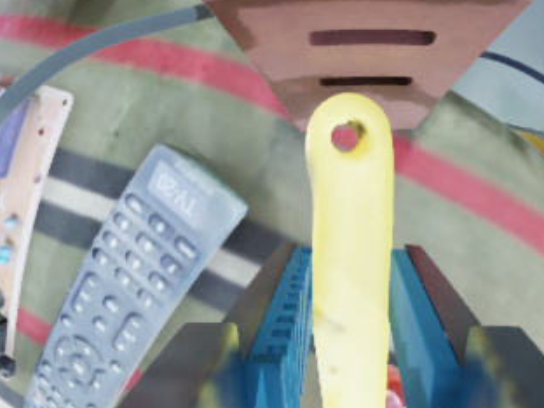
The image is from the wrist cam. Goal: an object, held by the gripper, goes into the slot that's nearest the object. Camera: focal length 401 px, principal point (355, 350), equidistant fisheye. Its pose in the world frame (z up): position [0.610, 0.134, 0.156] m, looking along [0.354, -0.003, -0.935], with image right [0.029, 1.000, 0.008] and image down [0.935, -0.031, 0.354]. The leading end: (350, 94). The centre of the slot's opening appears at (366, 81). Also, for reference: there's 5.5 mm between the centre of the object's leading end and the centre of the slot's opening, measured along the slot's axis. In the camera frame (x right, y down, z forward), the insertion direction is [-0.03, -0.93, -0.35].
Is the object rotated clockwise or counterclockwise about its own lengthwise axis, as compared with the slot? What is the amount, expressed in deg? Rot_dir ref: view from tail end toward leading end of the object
22° clockwise

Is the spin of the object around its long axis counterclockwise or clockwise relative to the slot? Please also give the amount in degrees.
22° clockwise

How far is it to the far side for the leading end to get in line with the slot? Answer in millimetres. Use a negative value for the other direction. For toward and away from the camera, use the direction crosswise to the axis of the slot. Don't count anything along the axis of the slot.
8.1

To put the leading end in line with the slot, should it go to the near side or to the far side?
Far side

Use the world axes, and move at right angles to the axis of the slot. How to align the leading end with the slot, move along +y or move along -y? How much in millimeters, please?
3.8 mm +y

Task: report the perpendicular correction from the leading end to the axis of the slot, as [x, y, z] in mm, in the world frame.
[0.0, 3.8, -8.0]

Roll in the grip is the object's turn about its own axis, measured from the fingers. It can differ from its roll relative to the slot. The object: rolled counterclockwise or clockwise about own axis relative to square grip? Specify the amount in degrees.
21° clockwise

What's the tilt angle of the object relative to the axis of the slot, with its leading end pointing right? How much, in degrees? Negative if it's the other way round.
1

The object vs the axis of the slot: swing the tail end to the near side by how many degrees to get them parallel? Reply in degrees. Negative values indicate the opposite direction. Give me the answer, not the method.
1

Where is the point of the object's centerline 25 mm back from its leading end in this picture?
(351, 208)

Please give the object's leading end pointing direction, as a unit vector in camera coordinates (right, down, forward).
[-0.02, -0.93, -0.37]

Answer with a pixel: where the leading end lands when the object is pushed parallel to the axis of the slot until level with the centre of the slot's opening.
(349, 70)
